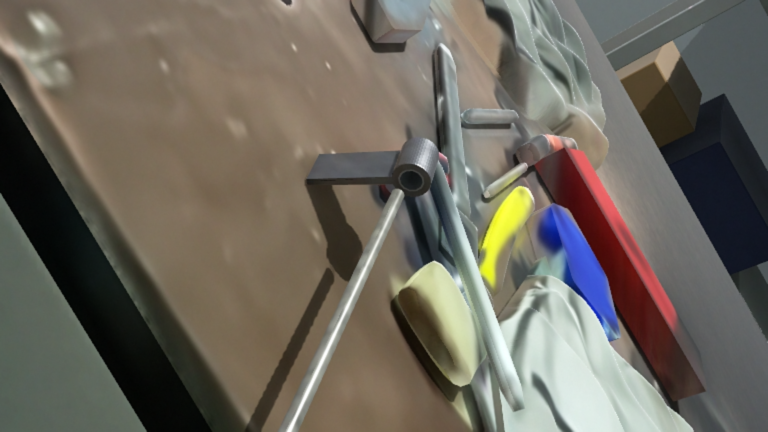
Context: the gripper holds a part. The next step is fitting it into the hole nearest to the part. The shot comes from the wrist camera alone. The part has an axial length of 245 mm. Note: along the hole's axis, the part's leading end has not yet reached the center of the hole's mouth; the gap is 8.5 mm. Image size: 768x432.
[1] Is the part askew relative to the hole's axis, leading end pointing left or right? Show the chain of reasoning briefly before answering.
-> Leading end at (397, 194)
50 mm back along its center line: (360, 275)
If it were straight, that would be at (368, 278)
The difference has a component of 8.8 px left
At about 2.98 px/mm, that's 8.8 / 2.98 = 3.0 mm
Its tail end leans asin(3.0 / 50) = 3° that way, so its leading end points right
Answer: right
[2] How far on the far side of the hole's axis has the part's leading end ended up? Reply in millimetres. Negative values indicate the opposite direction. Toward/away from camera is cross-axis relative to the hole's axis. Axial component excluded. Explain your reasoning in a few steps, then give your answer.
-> Leading end at (397, 194), hole at (411, 180)
Gap along the axis ≈ 8.5 mm
Pushed straight in, it lands at (402, 182)
Its miss has a component of 4.3 px away from the camera
Scale that way ≈ 2.07 px/mm
Offset = 4.3 / 2.07 = 2.1 mm
Answer: 2.1
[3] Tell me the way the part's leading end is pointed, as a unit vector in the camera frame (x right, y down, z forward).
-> [0.27, -0.57, 0.78]
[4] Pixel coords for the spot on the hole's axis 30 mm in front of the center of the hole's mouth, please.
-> (395, 226)
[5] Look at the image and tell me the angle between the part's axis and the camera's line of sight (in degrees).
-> 37 degrees
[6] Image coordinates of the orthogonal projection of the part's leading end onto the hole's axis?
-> (407, 192)
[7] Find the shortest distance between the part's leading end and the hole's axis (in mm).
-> 3.8 mm
